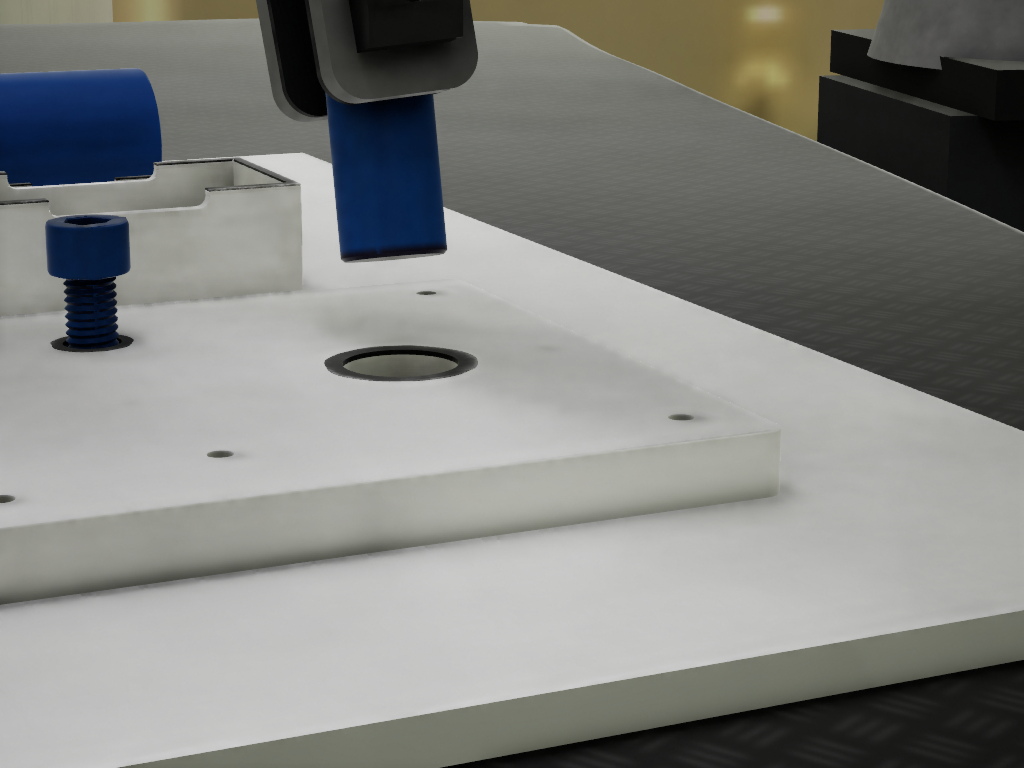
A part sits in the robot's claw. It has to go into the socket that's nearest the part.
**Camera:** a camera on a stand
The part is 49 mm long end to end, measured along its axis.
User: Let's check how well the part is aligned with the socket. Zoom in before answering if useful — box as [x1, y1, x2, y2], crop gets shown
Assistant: [260, 30, 630, 400]
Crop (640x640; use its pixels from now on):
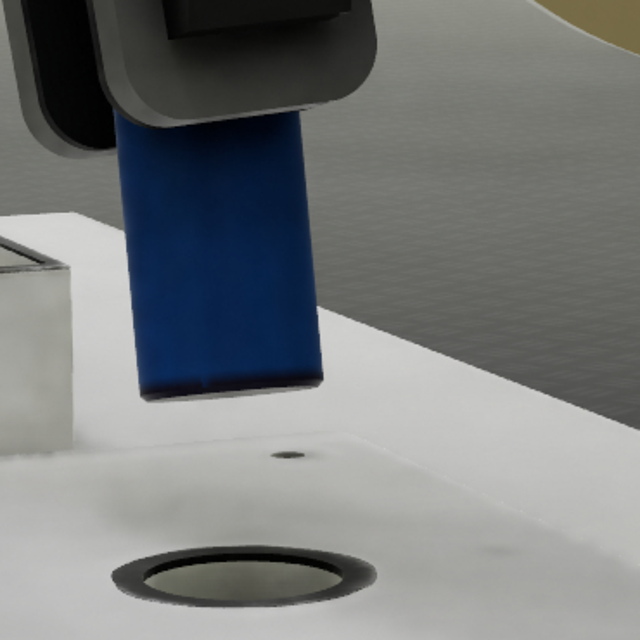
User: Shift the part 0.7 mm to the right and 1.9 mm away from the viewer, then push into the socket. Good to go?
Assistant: Not yet. That move goes the wrong way. Tilt the part's back end 4° to the right and 13° toward the viewer, pivoting on its lower end. Move the part 0.7 mm to the right and 1.9 mm toward the viewer. Then slide it straight in.
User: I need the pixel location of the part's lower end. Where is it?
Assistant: (232, 394)
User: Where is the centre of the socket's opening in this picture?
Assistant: (243, 575)
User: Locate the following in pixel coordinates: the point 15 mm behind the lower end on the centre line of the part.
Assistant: (216, 217)
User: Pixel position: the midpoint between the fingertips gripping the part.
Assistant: (188, 38)
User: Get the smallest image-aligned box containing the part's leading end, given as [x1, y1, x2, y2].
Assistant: [140, 385, 324, 403]
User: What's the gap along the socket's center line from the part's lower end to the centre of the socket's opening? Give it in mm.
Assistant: 15.3 mm
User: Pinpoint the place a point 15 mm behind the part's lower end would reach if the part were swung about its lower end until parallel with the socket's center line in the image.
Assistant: (230, 217)
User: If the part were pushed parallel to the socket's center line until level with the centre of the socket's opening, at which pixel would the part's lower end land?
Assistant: (234, 570)
